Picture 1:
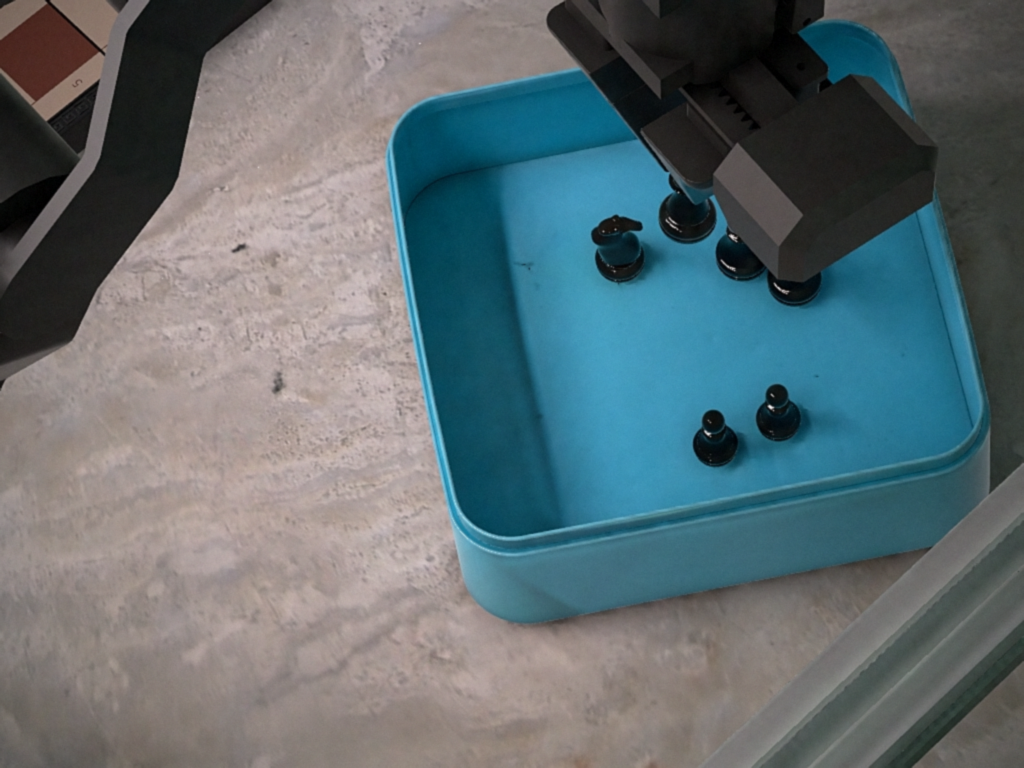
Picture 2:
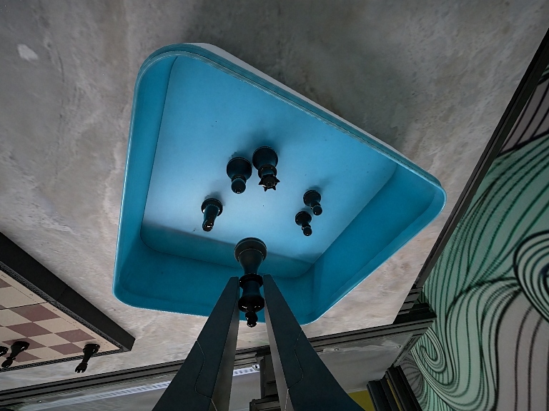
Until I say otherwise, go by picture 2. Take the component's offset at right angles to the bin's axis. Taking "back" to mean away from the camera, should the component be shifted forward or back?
back

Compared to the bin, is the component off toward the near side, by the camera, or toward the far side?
Toward the near side, 13.3 mm.

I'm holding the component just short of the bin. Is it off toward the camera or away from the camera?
It's off toward the camera.

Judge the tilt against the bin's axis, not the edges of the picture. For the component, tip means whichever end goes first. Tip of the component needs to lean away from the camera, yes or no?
No

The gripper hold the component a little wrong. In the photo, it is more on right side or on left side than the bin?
Left side

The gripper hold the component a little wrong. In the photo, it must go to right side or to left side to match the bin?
Right side

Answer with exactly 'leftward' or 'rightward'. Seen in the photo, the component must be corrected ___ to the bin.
rightward
